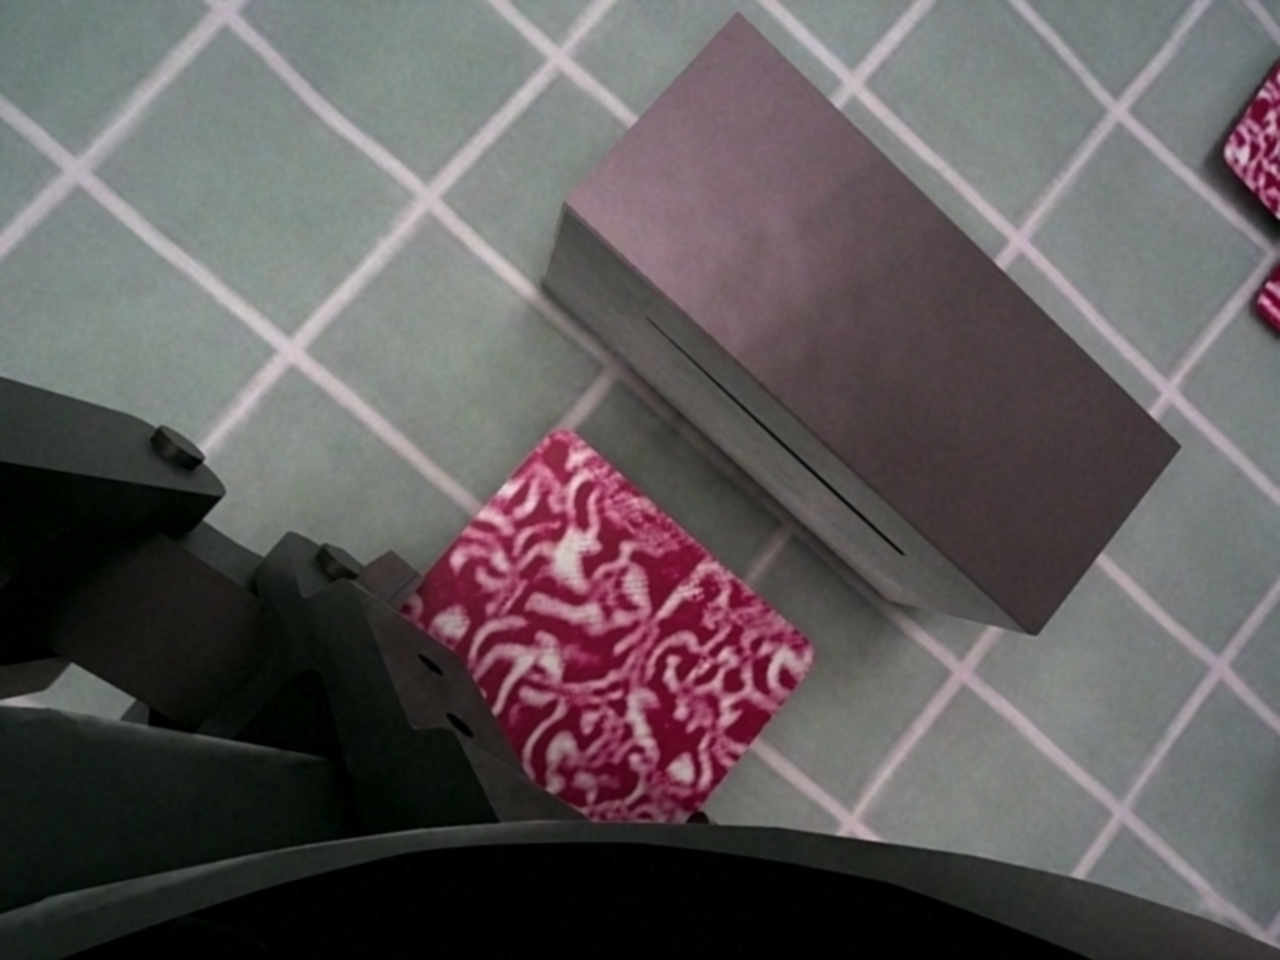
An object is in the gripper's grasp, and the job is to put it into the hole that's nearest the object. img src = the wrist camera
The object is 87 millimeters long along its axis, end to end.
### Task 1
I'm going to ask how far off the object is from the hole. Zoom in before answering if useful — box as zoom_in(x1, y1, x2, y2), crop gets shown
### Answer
zoom_in(370, 150, 1140, 920)
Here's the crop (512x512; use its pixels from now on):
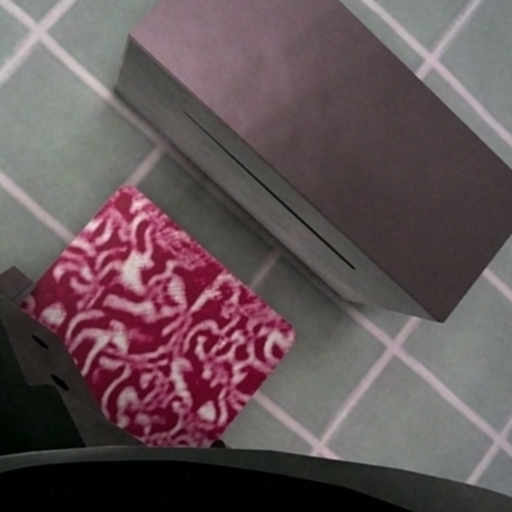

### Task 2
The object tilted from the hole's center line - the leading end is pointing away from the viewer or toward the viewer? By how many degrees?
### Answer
away, 2 deg

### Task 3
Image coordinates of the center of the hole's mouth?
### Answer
(271, 192)

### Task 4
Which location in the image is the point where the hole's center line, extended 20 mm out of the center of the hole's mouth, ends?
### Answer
(219, 254)

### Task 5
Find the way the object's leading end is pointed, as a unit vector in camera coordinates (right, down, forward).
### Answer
[0.64, -0.75, 0.16]

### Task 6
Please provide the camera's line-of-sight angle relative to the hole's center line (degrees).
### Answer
75 deg

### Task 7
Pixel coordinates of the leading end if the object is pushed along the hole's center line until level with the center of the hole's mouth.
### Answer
(272, 191)
